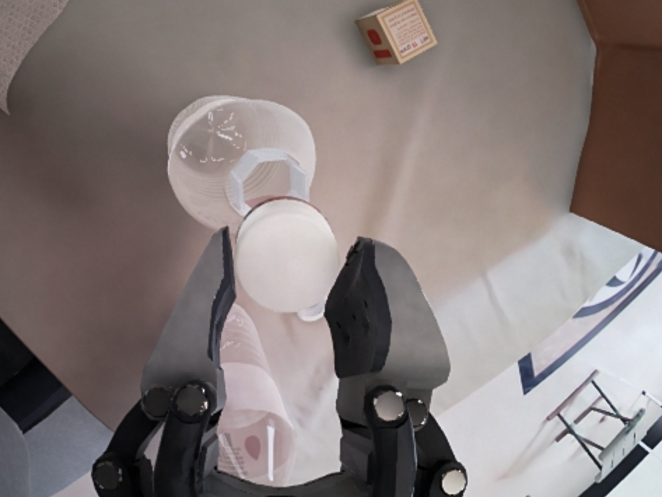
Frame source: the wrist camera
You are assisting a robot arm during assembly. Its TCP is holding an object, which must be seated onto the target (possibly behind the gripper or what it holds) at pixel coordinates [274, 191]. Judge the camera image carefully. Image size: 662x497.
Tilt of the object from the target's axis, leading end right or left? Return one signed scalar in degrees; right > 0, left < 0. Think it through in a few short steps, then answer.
Leading end at (284, 245)
20 mm back along its center line: (286, 262)
If it were straight, that would be at (303, 268)
The difference has a component of 16.7 px left
At about 3.39 px/mm, that's 16.7 / 3.39 = 4.9 mm
Its rear end leans asin(4.9 / 20) = 14° that way, so its leading end points right
Final answer: +14
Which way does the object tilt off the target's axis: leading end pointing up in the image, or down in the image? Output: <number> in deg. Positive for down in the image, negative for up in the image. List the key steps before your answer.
Leading end at (284, 245)
20 mm back along its center line: (286, 262)
If it were straight, that would be at (303, 268)
The difference has a component of 7.0 px up in the image
At about 3.24 px/mm, that's 7.0 / 3.24 = 2.2 mm
Its rear end leans asin(2.2 / 20) = 6° that way, so its leading end points down in the image
Final answer: +6
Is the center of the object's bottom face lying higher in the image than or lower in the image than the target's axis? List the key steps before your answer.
Leading end at (284, 245), target at (274, 191)
Gap along the axis ≈ 10.3 mm
Pushed straight on, it lands at (276, 235)
Its miss has a component of 43.9 px down in the image
Scale that way ≈ 2.82 px/mm
Offset = 43.9 / 2.82 = 15.6 mm
Final answer: lower
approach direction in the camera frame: [-0.29, -0.36, 0.89]
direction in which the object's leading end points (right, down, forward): [-0.04, -0.27, 0.96]
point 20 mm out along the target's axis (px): (291, 206)
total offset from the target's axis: 15.6 mm
